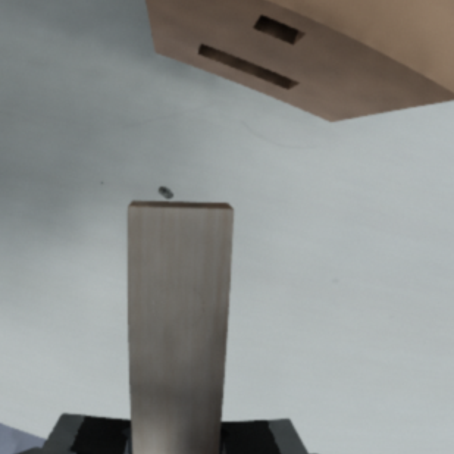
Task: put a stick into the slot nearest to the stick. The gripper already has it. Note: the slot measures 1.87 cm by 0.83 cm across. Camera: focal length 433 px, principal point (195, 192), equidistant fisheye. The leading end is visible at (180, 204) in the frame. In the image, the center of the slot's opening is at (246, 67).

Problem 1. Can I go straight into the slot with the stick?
Not yet. Swing the stick's back end 18° to the left and 3° nearer to the camera, pivoting on its leading end. Shift the stick 0.2 cm to the right and 0.3 cm further from the camera. Then guide it straight in.

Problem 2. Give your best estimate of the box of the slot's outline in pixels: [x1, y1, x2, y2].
[197, 42, 300, 89]

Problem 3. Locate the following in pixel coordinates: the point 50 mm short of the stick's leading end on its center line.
(174, 441)

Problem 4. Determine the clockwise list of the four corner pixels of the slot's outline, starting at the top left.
(199, 42), (300, 83), (287, 89), (197, 53)

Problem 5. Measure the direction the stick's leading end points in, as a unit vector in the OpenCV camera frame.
[0.04, -0.99, -0.11]

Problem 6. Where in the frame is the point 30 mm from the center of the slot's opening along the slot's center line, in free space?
(188, 223)

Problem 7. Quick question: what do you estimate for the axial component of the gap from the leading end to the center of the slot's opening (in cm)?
2.7 cm

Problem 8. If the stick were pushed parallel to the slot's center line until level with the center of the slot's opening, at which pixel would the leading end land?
(235, 58)
